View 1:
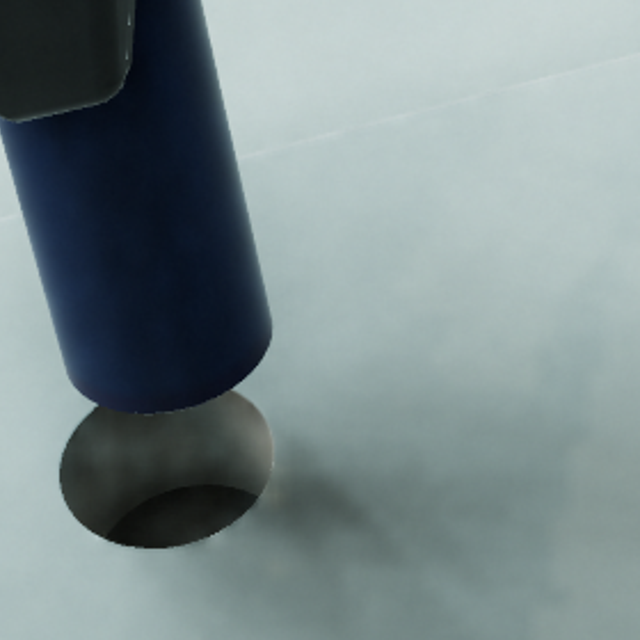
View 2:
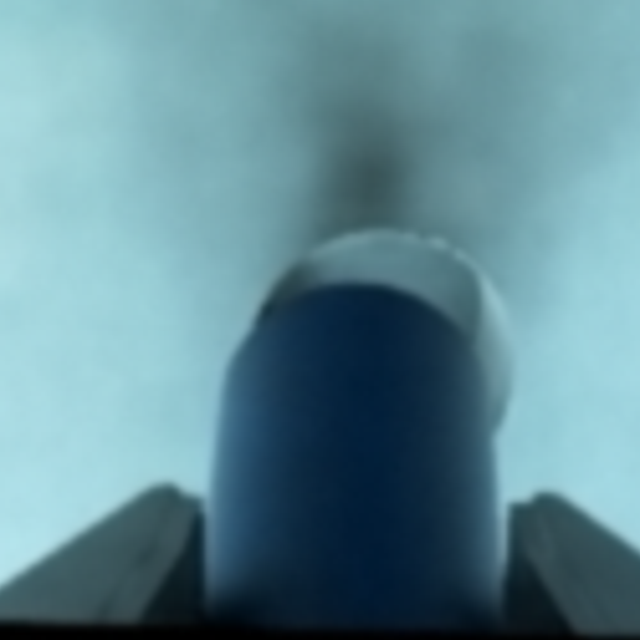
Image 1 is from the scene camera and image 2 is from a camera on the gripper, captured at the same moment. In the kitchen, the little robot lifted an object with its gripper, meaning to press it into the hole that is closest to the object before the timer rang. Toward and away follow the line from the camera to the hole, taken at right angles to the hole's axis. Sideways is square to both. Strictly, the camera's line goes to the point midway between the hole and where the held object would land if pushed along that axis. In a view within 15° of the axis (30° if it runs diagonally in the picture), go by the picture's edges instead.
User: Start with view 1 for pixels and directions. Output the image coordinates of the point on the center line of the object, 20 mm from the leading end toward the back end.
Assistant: (116, 137)
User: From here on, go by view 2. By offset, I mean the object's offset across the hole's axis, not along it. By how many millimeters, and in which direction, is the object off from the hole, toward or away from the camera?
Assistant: 2 mm toward the camera
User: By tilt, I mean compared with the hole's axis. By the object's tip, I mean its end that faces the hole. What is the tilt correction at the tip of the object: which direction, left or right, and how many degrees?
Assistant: Left, 8°
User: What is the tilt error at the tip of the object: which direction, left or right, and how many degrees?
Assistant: Right, 8°
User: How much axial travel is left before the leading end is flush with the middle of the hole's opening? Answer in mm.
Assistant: 11 mm
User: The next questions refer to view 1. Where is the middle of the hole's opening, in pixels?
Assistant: (166, 460)
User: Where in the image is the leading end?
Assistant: (169, 346)
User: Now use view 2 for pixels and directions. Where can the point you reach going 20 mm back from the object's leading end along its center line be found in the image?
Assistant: (353, 569)
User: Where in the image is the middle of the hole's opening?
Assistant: (380, 367)
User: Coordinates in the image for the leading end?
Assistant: (355, 412)
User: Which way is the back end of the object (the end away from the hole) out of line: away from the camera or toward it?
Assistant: Away from the camera
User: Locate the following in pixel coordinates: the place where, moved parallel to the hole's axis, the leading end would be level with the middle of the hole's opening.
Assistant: (336, 356)
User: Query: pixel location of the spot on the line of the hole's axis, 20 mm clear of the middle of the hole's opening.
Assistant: (421, 473)
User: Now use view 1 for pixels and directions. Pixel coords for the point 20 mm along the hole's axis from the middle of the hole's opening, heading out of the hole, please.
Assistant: (119, 291)
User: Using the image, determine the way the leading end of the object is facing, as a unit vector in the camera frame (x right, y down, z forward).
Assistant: [0.22, 0.72, 0.65]
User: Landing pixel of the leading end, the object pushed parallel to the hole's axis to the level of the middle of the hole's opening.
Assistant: (193, 439)
